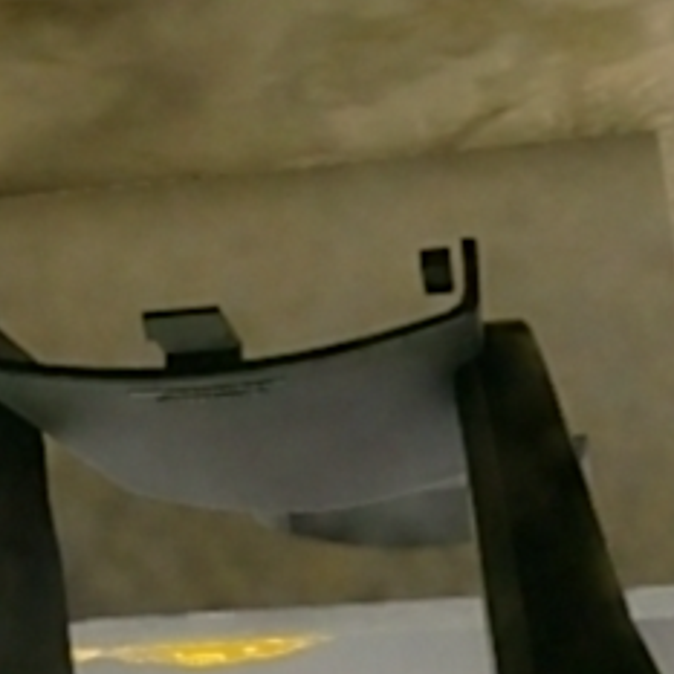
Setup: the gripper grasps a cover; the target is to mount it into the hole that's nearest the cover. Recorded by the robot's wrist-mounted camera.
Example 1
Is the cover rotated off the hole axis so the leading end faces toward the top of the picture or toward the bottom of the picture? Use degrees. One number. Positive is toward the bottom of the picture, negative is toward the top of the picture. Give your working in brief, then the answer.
Leading end at [306, 473]
50 mm back along its center line: [216, 346]
If it were straight, that would be at [203, 347]
The difference has a component of 0.0 px toward the bottom of the picture
At about 13.35 px/mm, that's 0.0 / 13.35 = 0.0 mm
Its tail end leans asin(0.0 / 50) = 0° that way
Answer: 0
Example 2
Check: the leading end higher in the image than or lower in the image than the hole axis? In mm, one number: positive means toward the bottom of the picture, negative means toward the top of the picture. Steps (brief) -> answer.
Leading end at [306, 473], hole at [418, 496]
Gap along the axis ≈ 30.7 mm
Pushed straight in, it lands at [343, 518]
Its miss has a component of 19.8 px toward the bottom of the picture
Scale that way ≈ 8.05 px/mm
Offset = 19.8 / 8.05 = 2.5 mm
Answer: 2.5
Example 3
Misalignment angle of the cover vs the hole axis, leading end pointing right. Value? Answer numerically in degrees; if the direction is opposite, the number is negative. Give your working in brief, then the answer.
Leading end at [306, 473]
50 mm back along its center line: [216, 346]
If it were straight, that would be at [203, 347]
The difference has a component of 13.1 px right
At about 13.54 px/mm, that's 13.1 / 13.54 = 1.0 mm
Its tail end leans asin(1.0 / 50) = 1° that way, so its leading end points left
Answer: -1
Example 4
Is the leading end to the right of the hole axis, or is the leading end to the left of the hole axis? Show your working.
Leading end at [306, 473], hole at [418, 496]
Gap along the axis ≈ 30.7 mm
Pushed straight in, it lands at [343, 518]
Its miss has a component of 75.5 px left
Scale that way ≈ 8.04 px/mm
Offset = 75.5 / 8.04 = 9.4 mm
Answer: Left
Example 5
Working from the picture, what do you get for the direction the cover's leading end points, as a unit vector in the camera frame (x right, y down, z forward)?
[0.16, 0.32, 0.93]
